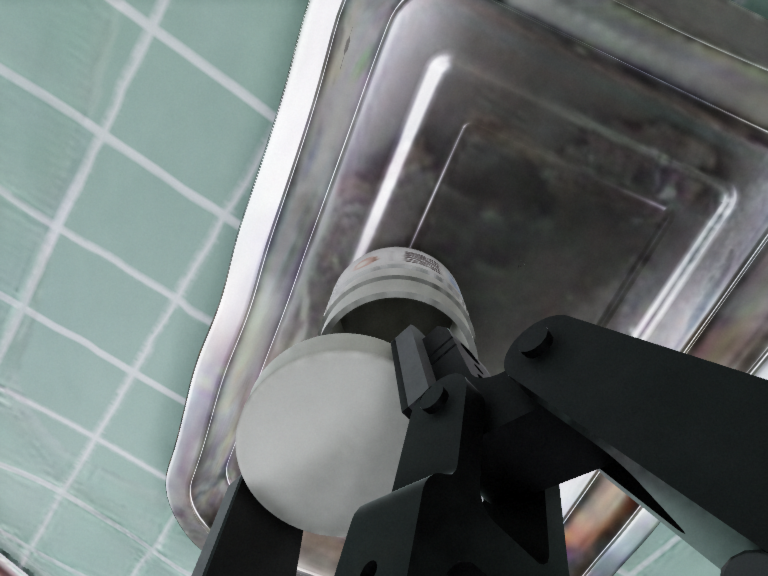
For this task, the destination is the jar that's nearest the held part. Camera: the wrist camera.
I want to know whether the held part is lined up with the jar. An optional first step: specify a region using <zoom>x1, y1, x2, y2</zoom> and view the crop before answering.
<zoom>120, 126, 570, 576</zoom>
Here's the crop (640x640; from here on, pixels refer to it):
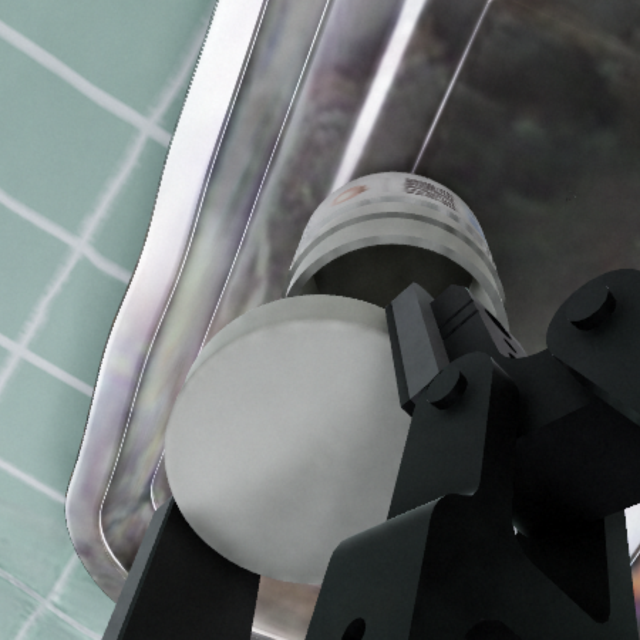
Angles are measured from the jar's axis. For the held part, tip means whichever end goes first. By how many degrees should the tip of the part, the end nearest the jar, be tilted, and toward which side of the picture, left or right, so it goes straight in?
4° to the right
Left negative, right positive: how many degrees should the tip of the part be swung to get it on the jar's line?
4°
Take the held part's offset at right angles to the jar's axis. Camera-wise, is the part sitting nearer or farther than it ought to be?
farther
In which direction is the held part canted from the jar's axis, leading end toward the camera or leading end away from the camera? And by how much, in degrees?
Away, 4°
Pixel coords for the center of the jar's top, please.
(392, 344)
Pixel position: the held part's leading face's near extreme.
(330, 294)
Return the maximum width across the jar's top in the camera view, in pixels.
232 px
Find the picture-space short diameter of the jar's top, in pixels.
205 px
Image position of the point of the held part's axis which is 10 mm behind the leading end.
(317, 456)
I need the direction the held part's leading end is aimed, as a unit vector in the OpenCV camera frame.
[-0.04, -0.27, 0.96]
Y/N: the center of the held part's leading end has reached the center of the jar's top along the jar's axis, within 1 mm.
No
